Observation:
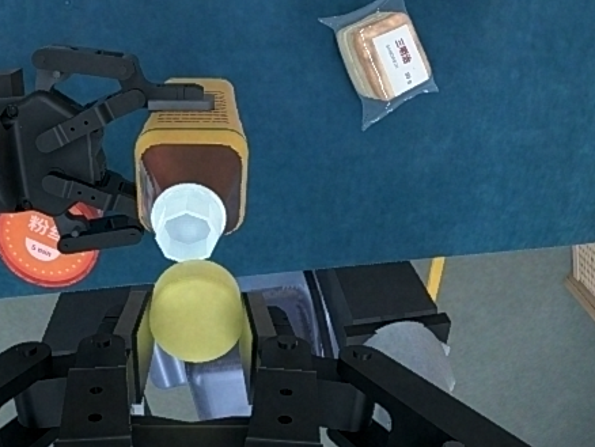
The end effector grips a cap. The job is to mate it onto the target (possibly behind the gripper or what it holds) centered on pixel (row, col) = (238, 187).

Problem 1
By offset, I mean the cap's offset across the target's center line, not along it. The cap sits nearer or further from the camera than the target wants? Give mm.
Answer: Further, 4.5 mm.
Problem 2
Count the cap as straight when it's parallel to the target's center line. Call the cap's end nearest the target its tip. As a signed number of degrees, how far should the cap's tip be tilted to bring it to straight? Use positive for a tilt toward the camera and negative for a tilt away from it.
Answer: +14.3°
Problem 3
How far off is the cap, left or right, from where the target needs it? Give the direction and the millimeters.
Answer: 5.0 mm right
